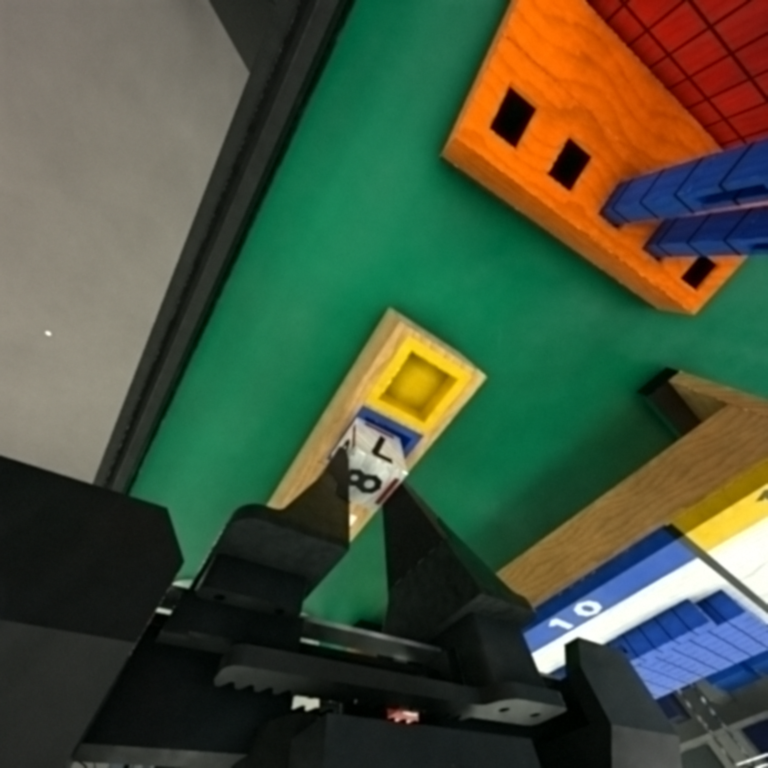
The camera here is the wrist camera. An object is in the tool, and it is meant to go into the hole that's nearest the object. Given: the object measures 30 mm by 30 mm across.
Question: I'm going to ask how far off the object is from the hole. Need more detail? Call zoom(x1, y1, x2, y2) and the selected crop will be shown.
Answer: zoom(260, 370, 430, 540)
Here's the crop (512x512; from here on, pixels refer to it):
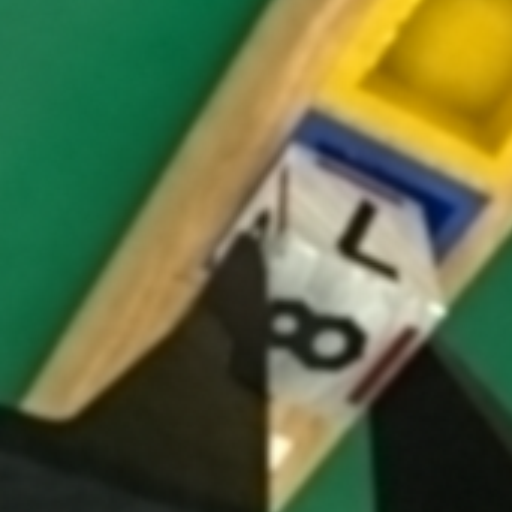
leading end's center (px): (318, 228)
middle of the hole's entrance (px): (346, 232)
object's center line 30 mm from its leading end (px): (321, 340)
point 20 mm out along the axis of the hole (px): (353, 303)
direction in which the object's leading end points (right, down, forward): [-0.08, -0.40, 0.91]
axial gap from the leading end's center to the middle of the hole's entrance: 1 mm
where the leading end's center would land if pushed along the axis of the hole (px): (318, 225)

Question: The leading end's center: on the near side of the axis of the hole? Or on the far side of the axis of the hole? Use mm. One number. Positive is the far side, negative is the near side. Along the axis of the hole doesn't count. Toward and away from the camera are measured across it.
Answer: -3

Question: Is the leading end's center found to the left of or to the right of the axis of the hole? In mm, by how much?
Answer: left, 6 mm

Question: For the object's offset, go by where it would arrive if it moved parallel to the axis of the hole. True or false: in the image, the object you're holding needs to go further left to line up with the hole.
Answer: False

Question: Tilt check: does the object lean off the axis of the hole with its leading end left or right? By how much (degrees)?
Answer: right, 1 degree

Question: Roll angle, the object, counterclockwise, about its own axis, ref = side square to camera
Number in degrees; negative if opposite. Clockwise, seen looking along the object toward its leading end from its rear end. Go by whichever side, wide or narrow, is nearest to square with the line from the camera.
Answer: -33
